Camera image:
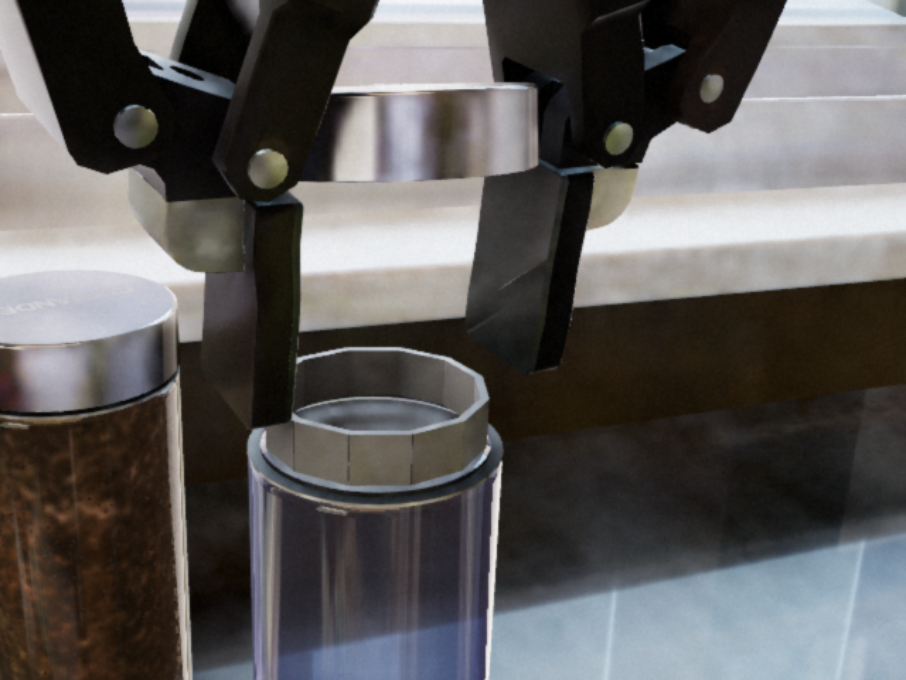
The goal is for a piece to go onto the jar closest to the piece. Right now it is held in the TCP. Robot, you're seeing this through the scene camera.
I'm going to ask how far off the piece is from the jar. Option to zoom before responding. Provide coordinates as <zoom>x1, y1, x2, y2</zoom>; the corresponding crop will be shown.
<zoom>200, 30, 710, 540</zoom>
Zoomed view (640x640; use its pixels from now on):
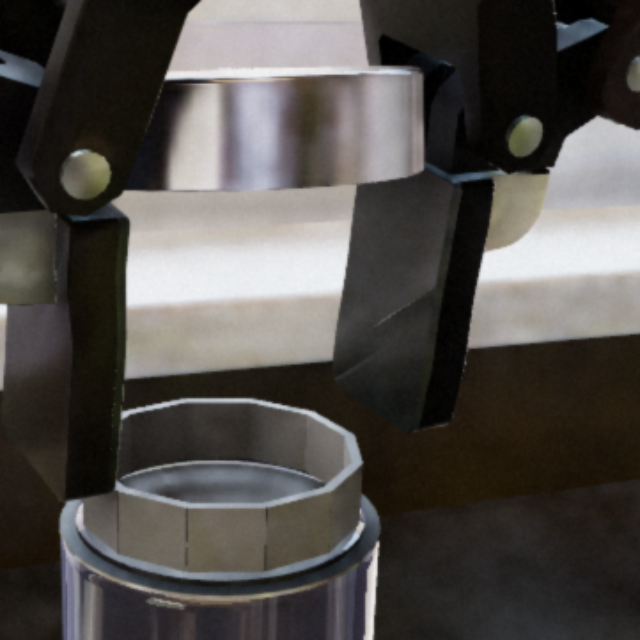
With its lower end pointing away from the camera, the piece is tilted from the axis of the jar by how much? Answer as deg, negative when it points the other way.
-8.0
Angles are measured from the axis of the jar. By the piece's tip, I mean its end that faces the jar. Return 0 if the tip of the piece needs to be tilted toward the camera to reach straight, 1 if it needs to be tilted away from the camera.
1
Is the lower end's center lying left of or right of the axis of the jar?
right
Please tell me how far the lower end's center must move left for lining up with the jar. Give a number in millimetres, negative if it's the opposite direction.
2.9
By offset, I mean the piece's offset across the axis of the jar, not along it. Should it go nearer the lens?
Yes
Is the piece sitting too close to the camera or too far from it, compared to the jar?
Too far
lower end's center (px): [251, 174]
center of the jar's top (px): [222, 448]
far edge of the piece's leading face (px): [251, 161]
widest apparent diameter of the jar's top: 280 px
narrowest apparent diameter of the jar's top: 110 px
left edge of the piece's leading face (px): [77, 180]
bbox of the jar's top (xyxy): [82, 398, 361, 508]
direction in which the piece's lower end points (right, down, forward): [0.03, 0.97, 0.22]
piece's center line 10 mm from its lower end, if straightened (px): [253, 94]
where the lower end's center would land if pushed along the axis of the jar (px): [244, 445]
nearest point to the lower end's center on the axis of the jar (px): [228, 175]
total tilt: 8.8 degrees
